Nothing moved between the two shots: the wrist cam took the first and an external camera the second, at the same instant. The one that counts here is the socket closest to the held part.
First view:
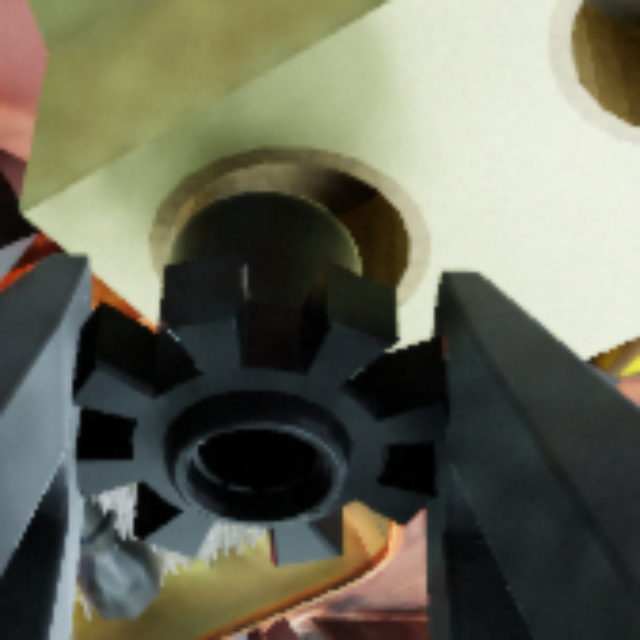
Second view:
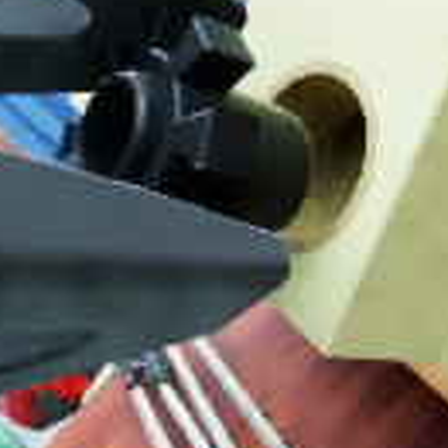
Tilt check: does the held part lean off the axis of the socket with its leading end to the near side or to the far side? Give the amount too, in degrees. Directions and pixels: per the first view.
1° to the far side

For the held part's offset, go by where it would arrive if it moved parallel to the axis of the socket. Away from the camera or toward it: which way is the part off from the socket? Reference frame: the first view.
toward

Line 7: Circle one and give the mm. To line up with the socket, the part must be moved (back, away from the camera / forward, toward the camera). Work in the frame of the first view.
Back, away from the camera, 2.4 mm
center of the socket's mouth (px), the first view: [289, 251]
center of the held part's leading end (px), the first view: [264, 252]
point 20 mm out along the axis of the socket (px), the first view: [284, 471]
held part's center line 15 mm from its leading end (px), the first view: [258, 415]
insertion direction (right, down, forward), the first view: [0.02, -0.67, 0.74]
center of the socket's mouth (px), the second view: [303, 153]
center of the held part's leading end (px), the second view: [272, 175]
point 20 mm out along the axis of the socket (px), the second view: [145, 107]
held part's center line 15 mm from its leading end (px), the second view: [151, 144]
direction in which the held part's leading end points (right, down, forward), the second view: [0.72, 0.28, 0.63]
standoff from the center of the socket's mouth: 2.6 mm
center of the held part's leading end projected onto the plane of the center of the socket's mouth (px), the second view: [290, 179]
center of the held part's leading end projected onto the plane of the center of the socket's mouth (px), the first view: [265, 227]

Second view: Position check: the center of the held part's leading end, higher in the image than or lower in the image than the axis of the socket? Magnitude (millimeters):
3.0 mm lower
